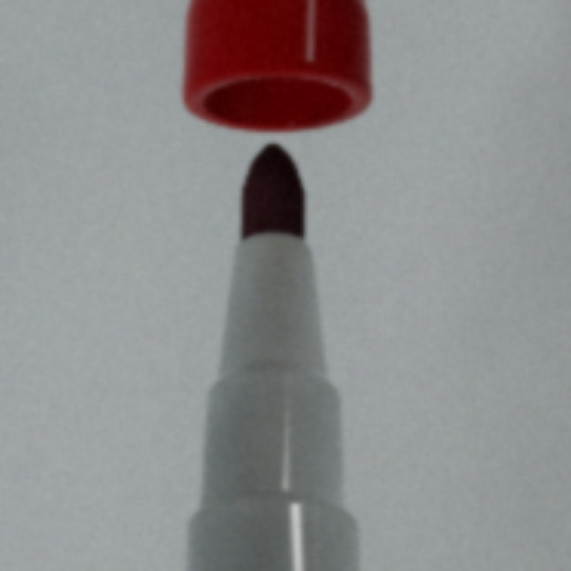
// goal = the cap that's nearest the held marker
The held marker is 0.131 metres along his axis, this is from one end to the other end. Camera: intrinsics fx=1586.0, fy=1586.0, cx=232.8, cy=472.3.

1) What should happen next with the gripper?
Swing the held marker's rear end 16° away from the camera, pivoting on its leading end. Then slide it straight in.
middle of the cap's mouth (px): (277, 104)
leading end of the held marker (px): (273, 147)
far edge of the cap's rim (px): (277, 126)
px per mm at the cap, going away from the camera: 4.5
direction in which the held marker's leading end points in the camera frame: [0.01, -0.93, 0.37]
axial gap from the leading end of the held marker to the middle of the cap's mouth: 3.4 mm
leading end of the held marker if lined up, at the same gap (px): (277, 149)
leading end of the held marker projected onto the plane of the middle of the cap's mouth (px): (273, 101)
